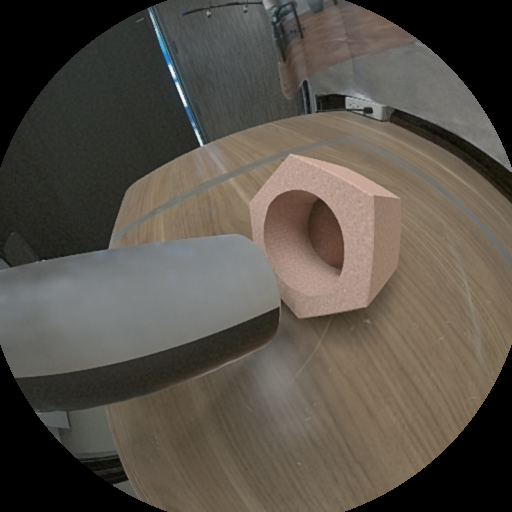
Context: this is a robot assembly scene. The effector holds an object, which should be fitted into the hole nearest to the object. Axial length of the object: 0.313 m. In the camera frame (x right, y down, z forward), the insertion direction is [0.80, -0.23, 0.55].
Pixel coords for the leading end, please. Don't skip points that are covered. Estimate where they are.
(242, 291)
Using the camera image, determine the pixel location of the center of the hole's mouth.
(297, 243)
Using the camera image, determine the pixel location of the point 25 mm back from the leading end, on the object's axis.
(182, 308)
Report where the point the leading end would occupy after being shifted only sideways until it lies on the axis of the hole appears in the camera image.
(244, 259)
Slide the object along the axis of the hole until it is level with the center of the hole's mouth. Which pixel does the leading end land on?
(290, 272)
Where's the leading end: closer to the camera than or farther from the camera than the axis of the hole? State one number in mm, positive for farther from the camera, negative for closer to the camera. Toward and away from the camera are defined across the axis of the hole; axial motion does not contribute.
11
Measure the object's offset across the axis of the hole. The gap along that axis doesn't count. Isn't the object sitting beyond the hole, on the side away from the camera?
Yes
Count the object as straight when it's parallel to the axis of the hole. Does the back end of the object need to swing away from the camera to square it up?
Yes
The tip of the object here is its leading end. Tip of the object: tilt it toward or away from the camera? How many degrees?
Toward, 5°
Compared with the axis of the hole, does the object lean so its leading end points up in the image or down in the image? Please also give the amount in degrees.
4 degrees down
